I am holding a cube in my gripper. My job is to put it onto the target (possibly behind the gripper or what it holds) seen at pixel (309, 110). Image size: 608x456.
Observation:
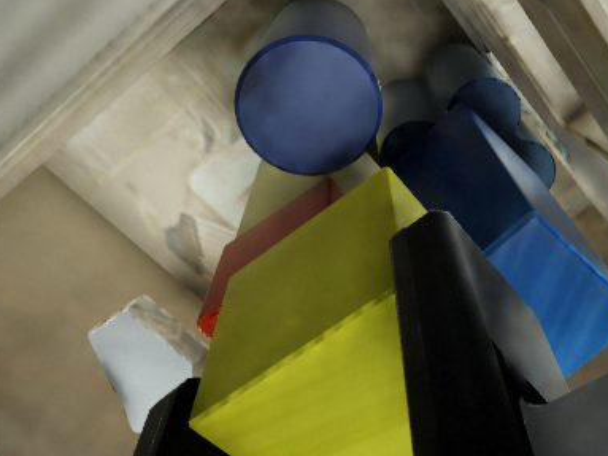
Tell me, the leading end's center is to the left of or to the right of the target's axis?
right
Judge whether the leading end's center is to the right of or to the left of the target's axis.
right
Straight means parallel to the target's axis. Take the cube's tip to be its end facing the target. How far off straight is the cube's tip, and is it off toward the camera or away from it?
2.5°, toward the camera
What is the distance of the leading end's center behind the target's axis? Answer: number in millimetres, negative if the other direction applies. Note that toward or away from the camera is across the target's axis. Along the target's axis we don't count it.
15.9
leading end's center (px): (368,286)
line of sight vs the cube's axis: 36.5 deg
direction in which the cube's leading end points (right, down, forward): [-0.07, -0.42, 0.90]
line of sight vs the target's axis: 17.7 deg
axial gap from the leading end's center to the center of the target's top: 36.9 mm
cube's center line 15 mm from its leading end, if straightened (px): (372,353)
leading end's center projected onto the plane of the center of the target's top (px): (360,185)
